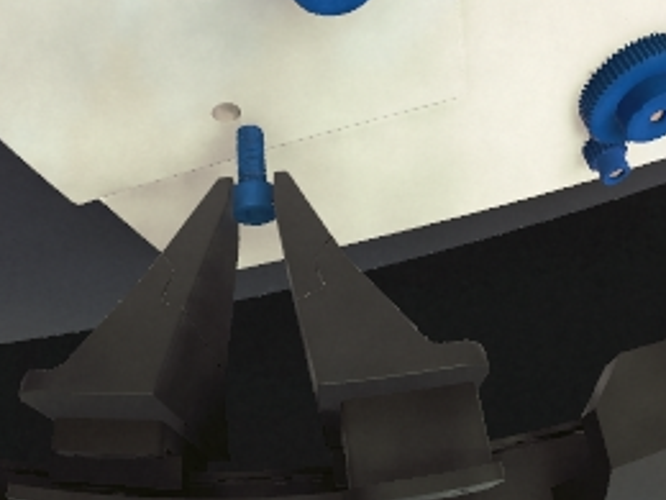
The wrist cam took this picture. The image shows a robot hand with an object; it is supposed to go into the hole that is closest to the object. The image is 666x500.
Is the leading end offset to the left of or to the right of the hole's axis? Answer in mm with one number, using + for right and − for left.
7.0
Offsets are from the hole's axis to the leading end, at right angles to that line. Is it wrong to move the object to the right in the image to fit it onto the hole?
Yes
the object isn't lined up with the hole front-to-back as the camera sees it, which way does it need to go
back, away from the camera
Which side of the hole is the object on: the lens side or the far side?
the lens side
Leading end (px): (250, 132)
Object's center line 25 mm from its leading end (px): (255, 206)
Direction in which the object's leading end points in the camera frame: [-0.11, -0.86, 0.50]
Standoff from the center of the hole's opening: 10.3 mm
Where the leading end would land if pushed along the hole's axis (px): (248, 106)
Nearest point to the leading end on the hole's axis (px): (226, 138)
